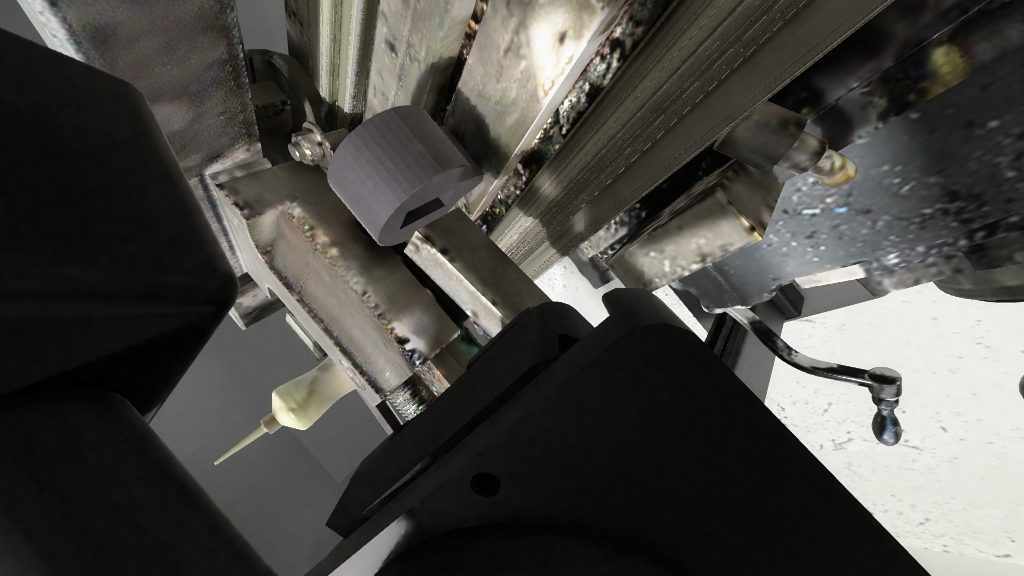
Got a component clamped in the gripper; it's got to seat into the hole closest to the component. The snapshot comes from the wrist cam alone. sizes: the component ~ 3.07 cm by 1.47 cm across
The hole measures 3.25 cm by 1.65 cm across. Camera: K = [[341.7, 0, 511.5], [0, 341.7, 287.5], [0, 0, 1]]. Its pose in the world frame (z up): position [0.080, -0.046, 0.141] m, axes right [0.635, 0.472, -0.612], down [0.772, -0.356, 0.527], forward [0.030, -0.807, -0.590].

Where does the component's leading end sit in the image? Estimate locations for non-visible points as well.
(432, 227)
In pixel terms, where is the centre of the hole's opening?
(428, 208)
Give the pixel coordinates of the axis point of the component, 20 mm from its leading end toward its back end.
(464, 259)
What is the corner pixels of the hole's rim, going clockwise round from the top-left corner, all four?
(406, 212), (455, 188), (445, 205), (399, 229)
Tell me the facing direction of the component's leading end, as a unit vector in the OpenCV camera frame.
[-0.71, -0.70, -0.04]
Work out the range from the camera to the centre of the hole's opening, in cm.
18.6 cm
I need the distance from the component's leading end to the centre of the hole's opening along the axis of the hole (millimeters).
15 mm
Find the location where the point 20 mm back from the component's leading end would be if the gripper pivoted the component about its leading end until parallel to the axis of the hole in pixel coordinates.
(460, 262)
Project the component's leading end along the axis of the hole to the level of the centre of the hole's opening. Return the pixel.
(410, 201)
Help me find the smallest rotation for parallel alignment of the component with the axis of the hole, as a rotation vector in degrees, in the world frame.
[0, -5, -3]
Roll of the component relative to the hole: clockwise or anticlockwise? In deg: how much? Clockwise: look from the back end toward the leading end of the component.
Clockwise, 13°
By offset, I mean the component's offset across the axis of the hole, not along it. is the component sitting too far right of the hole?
no
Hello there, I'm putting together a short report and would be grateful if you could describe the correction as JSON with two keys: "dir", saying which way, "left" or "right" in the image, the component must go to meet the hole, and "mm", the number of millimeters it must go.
{"dir": "right", "mm": 4}
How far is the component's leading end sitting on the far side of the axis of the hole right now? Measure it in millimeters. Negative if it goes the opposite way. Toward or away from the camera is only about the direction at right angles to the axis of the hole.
-25
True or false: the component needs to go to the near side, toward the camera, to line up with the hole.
False
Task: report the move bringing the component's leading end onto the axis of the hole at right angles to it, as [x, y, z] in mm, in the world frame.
[0.0, -18.5, -17.2]
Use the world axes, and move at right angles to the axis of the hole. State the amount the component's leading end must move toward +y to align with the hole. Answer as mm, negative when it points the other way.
-18
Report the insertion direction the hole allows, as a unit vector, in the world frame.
[-1.00, 0.00, 0.00]
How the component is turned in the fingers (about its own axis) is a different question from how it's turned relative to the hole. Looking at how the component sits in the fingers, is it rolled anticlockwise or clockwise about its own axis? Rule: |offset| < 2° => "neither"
Anticlockwise
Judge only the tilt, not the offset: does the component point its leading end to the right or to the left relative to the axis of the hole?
Left
